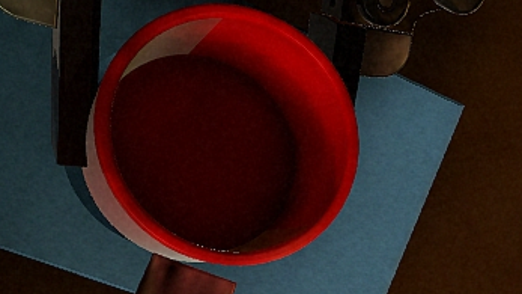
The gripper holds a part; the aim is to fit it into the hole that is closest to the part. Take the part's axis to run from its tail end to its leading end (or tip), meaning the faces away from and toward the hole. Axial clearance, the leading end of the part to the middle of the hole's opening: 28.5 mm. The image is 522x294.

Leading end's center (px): (198, 155)
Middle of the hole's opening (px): (175, 148)
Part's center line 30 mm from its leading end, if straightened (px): (189, 159)
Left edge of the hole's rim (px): (61, 149)
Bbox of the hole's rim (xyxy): [61, 41, 280, 250]
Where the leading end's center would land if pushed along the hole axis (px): (204, 152)
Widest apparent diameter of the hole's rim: 223 px
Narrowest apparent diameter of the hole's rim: 206 px
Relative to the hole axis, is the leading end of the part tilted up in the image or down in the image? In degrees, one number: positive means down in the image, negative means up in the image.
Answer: 8
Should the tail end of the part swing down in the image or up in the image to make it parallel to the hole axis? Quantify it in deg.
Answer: Down, 8°
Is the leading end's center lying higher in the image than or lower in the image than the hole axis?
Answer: Lower
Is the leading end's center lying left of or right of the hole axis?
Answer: Right
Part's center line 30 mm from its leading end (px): (230, 139)
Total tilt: 17°
